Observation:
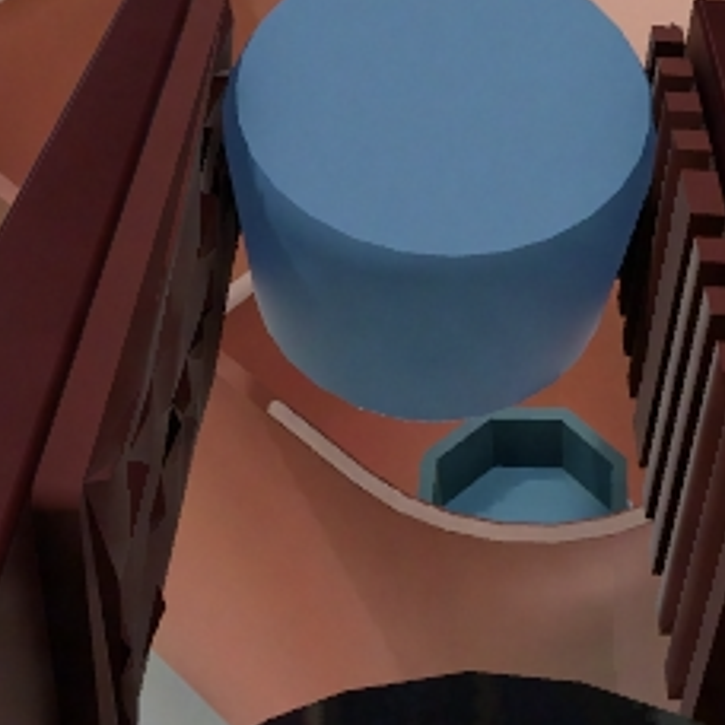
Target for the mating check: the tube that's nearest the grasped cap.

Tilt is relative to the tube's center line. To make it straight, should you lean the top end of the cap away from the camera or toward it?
away
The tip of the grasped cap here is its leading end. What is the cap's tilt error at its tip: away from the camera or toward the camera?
The tip is off by 8° away from the camera.
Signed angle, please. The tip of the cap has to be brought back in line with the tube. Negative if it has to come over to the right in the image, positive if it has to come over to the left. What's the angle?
-7°
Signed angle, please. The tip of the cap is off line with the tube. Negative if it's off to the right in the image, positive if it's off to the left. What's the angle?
7°
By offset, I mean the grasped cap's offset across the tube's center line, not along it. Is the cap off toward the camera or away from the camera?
toward the camera
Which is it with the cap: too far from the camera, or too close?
Too close to the camera, 3 mm.
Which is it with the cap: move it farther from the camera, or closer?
Move it farther from the camera, 3 mm.
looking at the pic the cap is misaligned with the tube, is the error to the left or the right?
to the left
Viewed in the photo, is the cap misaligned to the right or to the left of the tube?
Left
